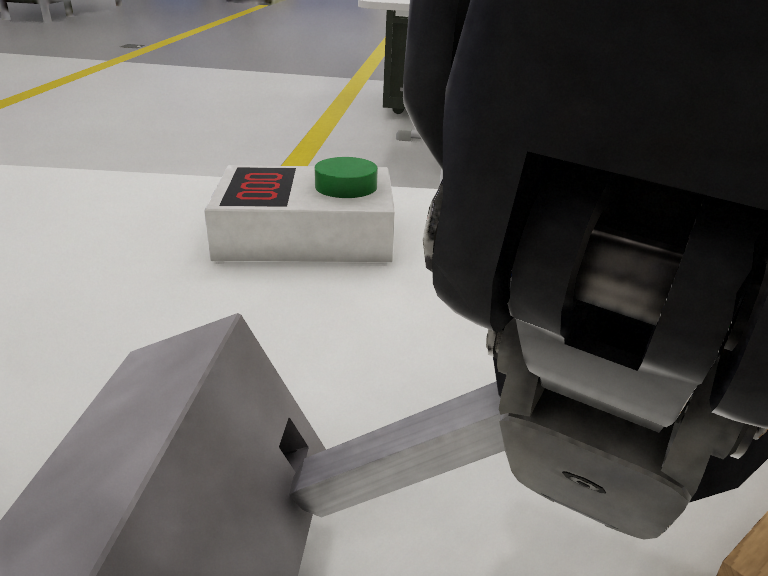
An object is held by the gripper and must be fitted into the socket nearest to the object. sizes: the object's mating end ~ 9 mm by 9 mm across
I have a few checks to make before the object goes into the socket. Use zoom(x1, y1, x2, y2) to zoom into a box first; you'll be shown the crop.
zoom(180, 280, 450, 550)
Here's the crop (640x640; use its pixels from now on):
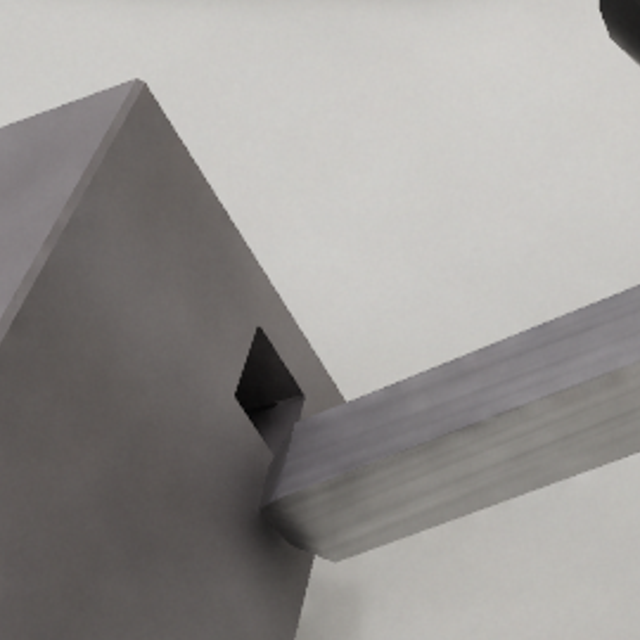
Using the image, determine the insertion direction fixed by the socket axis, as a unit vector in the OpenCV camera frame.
[-0.91, 0.32, 0.28]
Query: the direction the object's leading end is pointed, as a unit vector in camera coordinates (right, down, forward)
[-0.86, 0.41, 0.31]
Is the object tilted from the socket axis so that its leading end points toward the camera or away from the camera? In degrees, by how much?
3° away
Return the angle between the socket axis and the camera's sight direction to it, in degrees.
62
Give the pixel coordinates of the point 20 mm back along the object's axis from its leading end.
(472, 431)
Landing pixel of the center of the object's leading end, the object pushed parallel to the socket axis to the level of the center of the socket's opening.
(273, 507)
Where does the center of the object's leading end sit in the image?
(278, 506)
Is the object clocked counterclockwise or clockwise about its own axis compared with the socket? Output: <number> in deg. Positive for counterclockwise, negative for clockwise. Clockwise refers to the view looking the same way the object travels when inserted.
3
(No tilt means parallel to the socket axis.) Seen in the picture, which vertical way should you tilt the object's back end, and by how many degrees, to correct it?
Down, 6°
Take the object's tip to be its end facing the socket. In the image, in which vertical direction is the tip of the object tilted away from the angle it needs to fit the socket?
Down
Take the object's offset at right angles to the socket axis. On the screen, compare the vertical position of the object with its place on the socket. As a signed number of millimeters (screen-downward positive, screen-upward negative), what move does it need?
-9.5 mm
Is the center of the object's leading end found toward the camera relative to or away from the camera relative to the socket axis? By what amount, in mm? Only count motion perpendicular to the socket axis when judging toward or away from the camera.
4.0 mm toward
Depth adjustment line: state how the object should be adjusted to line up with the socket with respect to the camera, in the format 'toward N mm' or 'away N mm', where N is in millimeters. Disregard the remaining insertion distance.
away 4.0 mm
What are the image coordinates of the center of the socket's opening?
(271, 396)
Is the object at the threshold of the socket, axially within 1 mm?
yes
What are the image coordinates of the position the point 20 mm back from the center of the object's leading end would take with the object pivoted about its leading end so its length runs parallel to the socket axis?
(484, 452)
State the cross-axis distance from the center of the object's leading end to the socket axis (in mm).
10.3
